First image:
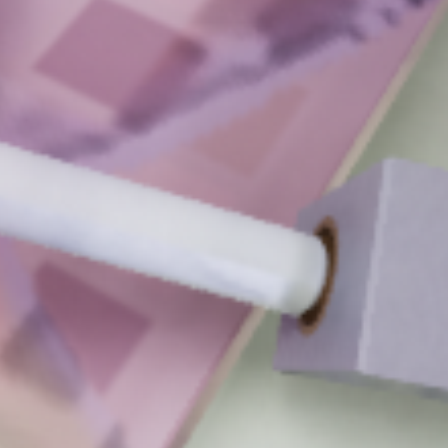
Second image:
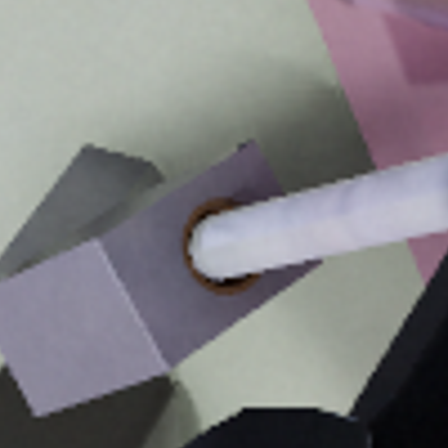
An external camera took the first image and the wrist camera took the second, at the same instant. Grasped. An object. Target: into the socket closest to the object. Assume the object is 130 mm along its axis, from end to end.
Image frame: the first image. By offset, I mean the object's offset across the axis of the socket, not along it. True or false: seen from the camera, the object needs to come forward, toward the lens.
False
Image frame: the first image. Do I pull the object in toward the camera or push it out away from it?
Push it out away from the camera, 1.8 mm.
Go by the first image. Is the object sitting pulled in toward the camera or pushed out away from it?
Pulled in toward the camera, 1.8 mm.
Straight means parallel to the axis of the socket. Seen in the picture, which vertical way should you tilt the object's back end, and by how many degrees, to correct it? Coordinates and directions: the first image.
Down, 4°
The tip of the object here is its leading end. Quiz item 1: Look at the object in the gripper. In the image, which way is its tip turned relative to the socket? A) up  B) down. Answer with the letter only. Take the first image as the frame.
B
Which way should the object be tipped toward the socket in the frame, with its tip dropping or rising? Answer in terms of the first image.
rising
